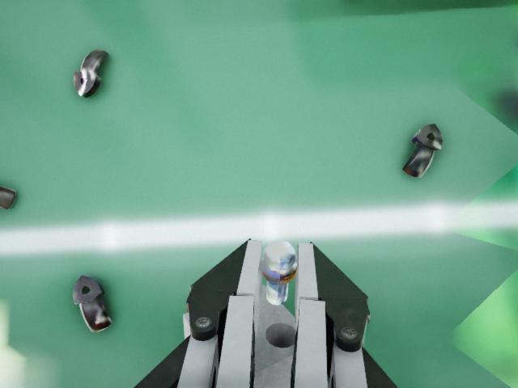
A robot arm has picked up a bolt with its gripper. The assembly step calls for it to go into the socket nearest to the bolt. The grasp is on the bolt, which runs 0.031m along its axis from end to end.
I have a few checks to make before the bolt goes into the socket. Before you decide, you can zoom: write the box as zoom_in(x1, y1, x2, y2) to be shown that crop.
zoom_in(180, 178, 390, 388)
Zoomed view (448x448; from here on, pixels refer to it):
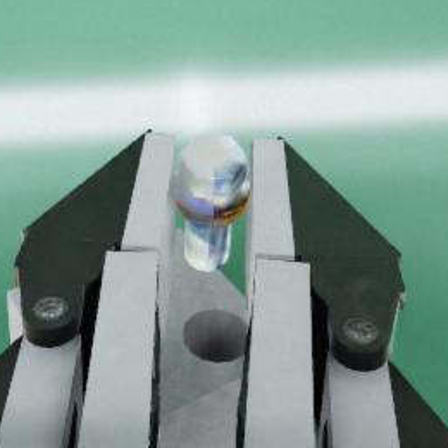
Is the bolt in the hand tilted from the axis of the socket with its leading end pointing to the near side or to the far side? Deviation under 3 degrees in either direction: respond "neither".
Far side
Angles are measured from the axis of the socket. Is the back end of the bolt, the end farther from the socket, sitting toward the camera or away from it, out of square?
Toward the camera
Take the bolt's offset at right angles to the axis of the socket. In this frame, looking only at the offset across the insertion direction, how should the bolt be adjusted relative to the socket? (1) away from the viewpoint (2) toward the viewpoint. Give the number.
2
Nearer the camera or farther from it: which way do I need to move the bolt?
Nearer the camera.
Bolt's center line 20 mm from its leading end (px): [211, 193]
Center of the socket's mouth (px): [217, 334]
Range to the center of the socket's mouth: 19.2 cm
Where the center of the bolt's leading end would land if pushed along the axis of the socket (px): [201, 327]
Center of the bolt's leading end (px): [206, 254]
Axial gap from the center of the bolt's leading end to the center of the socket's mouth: 20.8 mm
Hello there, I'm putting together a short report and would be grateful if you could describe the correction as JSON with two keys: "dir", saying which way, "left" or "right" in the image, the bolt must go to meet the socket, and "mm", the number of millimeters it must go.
{"dir": "right", "mm": 3.5}
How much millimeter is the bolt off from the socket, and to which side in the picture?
3.5 mm to the left
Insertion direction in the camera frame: [-0.03, 0.90, 0.43]
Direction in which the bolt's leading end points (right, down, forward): [-0.01, 0.78, 0.62]
